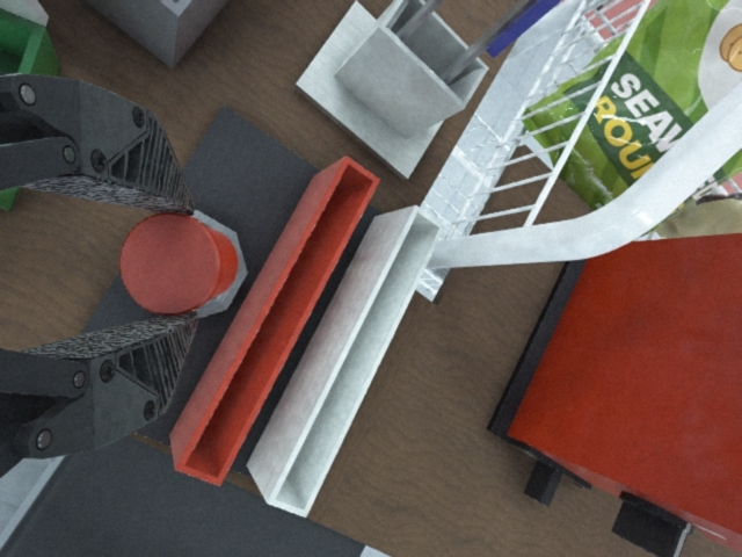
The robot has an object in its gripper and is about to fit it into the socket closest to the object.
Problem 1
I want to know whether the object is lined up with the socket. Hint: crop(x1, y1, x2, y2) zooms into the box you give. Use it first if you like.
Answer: crop(70, 170, 280, 380)
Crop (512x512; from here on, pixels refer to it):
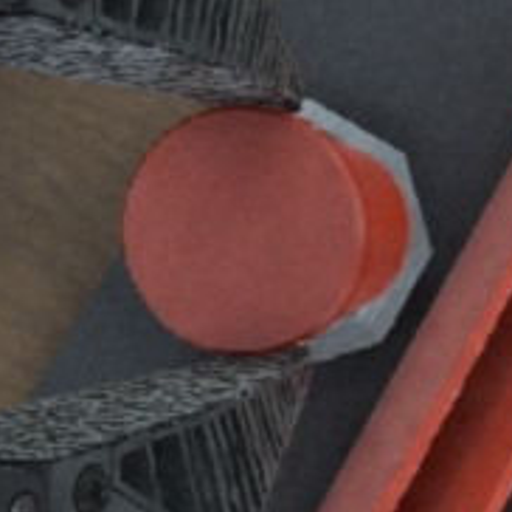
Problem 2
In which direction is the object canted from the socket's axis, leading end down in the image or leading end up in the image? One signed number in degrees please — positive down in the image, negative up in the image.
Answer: -3
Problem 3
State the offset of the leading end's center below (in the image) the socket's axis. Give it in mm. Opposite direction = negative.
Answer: 0
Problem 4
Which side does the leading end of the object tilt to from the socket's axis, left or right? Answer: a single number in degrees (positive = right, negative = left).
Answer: 28
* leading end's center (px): (326, 228)
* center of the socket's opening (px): (294, 235)
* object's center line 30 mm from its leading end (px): (251, 230)
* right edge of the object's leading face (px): (410, 230)
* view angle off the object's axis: 23 deg
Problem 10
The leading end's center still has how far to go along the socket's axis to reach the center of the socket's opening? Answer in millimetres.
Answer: Hard to tell from nearly end-on: roughly 18 to 46 mm. A side view would help.
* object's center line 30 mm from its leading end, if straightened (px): (345, 223)
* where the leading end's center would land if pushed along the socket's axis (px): (309, 233)
